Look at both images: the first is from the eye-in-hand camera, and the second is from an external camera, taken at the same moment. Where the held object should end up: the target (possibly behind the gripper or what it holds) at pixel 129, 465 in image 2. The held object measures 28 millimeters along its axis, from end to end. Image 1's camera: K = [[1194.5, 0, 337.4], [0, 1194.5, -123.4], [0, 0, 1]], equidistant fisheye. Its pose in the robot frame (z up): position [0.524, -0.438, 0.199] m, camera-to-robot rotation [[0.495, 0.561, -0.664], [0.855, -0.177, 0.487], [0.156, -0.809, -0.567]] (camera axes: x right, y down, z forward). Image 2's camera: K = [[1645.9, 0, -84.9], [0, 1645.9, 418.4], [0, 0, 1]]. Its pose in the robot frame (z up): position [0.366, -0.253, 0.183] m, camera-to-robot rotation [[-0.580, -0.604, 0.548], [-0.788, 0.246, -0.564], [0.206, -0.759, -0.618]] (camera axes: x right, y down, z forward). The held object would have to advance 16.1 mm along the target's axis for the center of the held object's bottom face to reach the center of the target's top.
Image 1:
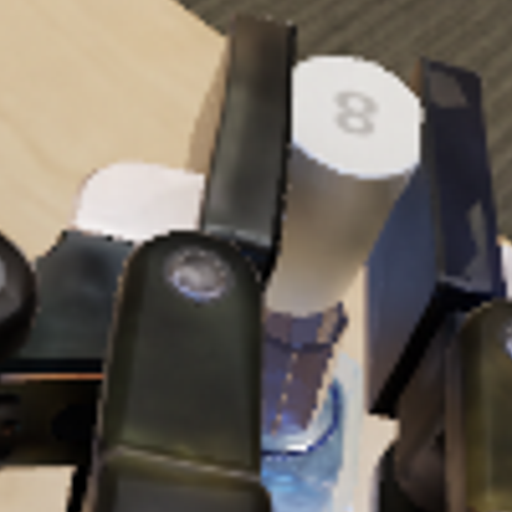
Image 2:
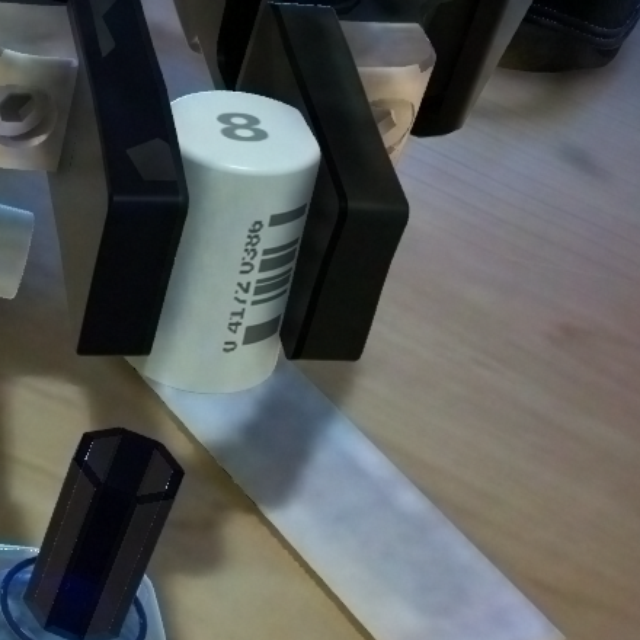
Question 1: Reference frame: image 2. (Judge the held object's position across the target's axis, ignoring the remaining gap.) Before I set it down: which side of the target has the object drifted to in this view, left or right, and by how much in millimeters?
Right, 2.2 millimeters

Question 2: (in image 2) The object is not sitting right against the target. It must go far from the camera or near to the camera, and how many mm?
Near to the camera, by 3.5 mm.

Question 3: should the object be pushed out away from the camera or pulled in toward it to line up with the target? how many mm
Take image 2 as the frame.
pulled in toward the camera, 3.5 mm
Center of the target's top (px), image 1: [298, 313]
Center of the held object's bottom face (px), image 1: [286, 253]
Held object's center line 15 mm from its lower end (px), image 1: [322, 182]
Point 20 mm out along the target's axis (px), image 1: [320, 223]
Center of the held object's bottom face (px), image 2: [196, 347]
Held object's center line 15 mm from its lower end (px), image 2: [219, 232]
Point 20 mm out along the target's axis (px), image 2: [182, 328]
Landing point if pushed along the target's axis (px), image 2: [153, 455]
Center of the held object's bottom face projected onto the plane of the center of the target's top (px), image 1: [271, 324]
